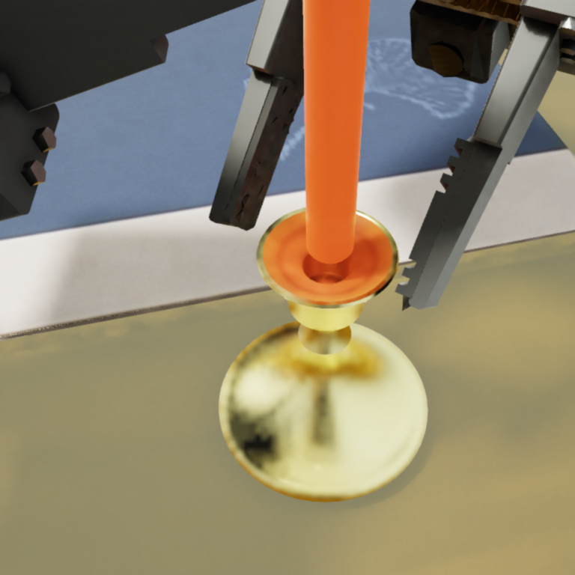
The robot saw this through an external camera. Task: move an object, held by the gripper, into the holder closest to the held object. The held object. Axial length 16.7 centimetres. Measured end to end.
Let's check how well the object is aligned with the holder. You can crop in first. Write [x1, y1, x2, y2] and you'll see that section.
[210, 150, 450, 390]
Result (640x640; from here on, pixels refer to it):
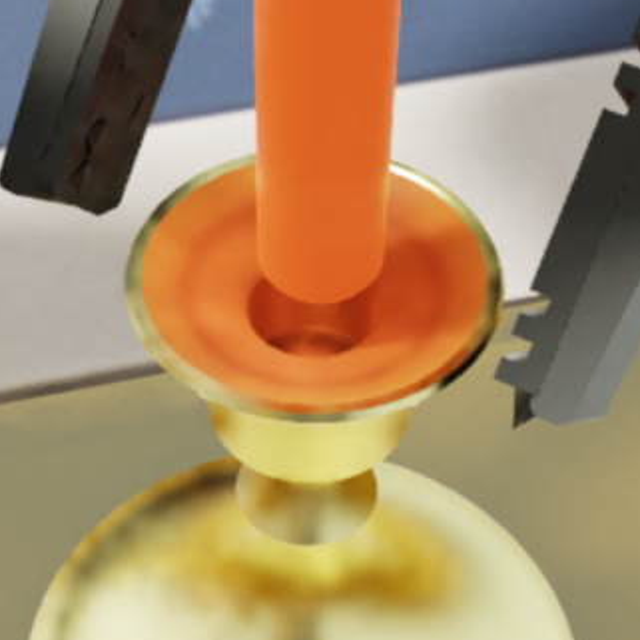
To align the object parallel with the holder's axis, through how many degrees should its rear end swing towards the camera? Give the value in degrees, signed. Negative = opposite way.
-5
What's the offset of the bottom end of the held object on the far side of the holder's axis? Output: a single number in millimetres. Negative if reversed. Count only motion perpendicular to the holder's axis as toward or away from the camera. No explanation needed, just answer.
0
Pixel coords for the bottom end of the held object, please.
(320, 259)
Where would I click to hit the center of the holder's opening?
(313, 271)
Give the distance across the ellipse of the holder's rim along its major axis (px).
333 px
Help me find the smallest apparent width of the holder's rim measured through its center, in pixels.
237 px
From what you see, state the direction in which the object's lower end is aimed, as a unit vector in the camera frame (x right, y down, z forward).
[0.03, 0.59, 0.81]
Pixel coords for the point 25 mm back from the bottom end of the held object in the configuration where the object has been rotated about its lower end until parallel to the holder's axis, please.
(328, 42)
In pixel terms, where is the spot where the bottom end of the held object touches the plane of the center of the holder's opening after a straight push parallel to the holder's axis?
(320, 269)
